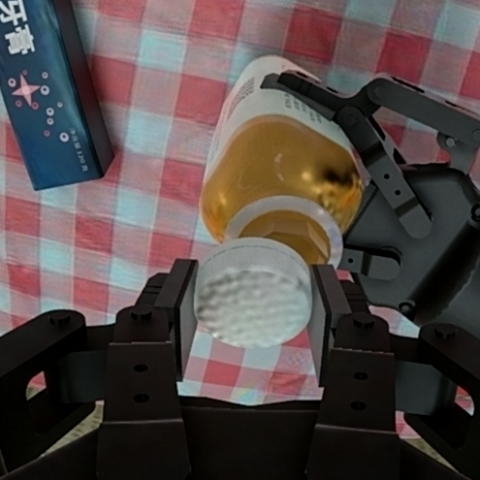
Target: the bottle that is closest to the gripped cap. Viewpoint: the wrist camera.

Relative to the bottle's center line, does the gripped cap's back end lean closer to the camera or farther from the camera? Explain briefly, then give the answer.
Leading end at [253, 281]
10 mm back along its center line: [252, 304]
If it were straight, that would be at [252, 302]
The difference has a component of 2.3 px farther from the camera
At about 2.57 px/mm, that's 2.3 / 2.57 = 0.9 mm
Its back end leans asin(0.9 / 10) = 5° that way, so its leading end points closer to the camera
So: farther

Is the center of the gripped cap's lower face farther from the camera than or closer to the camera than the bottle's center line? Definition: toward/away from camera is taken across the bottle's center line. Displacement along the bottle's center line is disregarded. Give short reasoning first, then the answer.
Leading end at [253, 281], bottle at [283, 269]
Gap along the axis ≈ 9.7 mm
Pushed straight on, it lands at [254, 264]
Its miss has a component of 5.3 px closer to the camera
Scale that way ≈ 2.46 px/mm
Offset = 5.3 / 2.46 = 2.2 mm
So: closer

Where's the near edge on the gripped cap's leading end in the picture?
[252, 236]

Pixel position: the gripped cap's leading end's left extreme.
[196, 281]

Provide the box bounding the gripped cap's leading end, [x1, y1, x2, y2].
[196, 236, 310, 320]

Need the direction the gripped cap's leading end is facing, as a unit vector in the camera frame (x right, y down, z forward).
[-0.01, -0.50, 0.87]

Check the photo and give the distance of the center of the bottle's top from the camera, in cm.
17.1 cm

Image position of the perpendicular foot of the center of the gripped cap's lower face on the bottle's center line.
[284, 287]
